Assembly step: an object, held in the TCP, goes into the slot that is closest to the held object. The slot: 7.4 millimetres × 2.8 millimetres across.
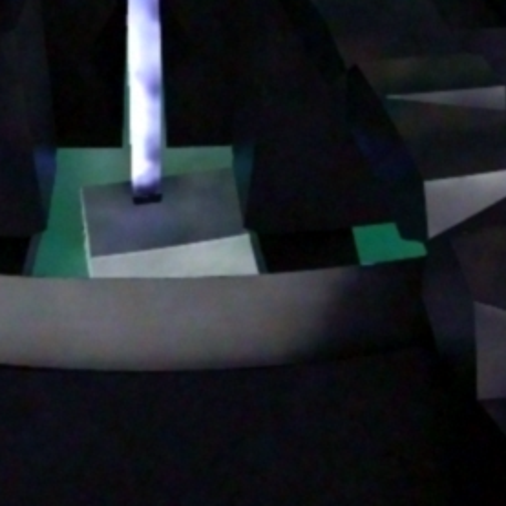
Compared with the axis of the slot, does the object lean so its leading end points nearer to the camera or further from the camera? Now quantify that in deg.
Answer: 0°
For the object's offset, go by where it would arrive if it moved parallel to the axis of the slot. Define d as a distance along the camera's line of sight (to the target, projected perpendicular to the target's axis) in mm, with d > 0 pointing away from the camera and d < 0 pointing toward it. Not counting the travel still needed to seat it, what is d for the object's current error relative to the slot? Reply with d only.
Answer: 1.8
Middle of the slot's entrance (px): (148, 199)
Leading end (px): (146, 189)
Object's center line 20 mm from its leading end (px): (145, 127)
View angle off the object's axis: 45°
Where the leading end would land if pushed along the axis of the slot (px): (146, 194)
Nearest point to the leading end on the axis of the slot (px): (148, 195)
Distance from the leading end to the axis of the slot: 1.9 mm
